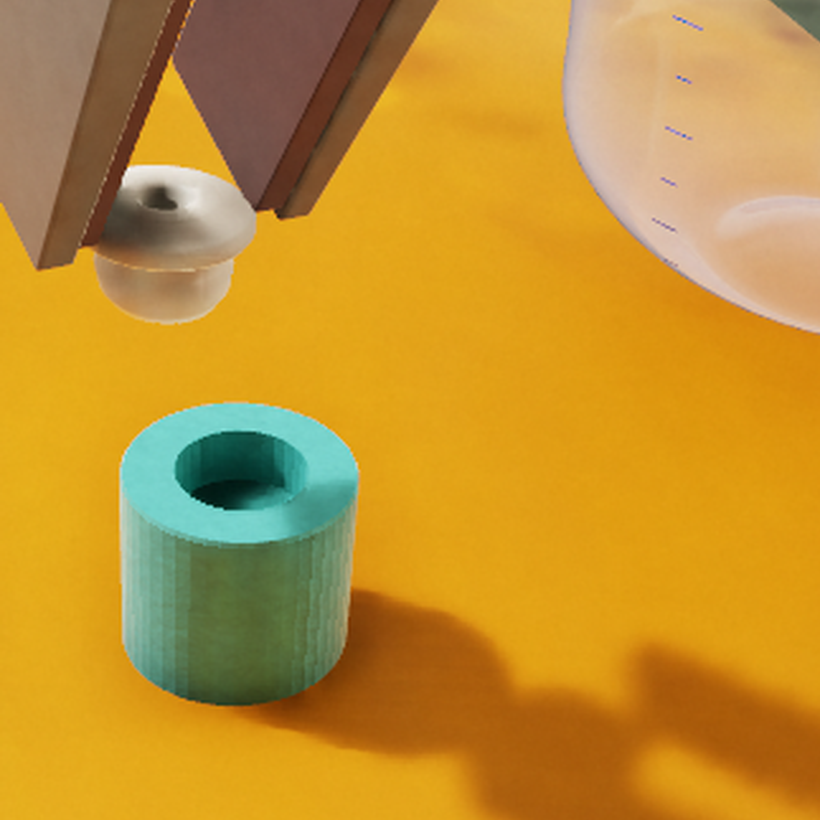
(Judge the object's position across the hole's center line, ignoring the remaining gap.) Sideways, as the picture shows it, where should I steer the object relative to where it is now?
Further right

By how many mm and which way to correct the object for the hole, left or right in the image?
8.0 mm right
